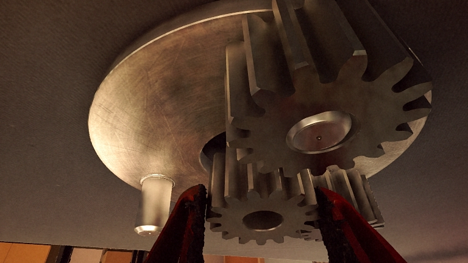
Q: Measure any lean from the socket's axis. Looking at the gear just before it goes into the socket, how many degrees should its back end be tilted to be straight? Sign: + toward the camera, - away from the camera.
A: -11°
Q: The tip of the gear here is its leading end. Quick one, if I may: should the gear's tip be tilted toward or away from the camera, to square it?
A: Toward
